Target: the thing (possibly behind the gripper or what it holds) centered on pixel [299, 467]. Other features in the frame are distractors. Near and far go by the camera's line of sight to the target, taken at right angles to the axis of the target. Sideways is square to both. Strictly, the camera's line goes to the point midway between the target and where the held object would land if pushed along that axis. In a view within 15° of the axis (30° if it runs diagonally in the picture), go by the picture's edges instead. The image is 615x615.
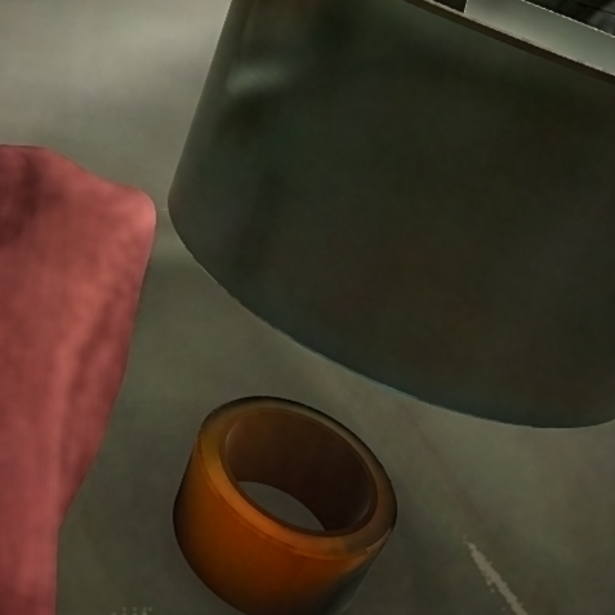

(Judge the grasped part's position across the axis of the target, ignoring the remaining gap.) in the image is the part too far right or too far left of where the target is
too far right

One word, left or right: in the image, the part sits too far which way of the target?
right

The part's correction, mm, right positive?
-2 mm

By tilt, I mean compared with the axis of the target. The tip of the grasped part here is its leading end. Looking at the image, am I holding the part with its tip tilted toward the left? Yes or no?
Yes

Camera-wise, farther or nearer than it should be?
Nearer

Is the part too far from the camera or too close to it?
Too close to the camera, by 4 mm.

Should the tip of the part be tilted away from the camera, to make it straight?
Yes

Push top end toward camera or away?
toward
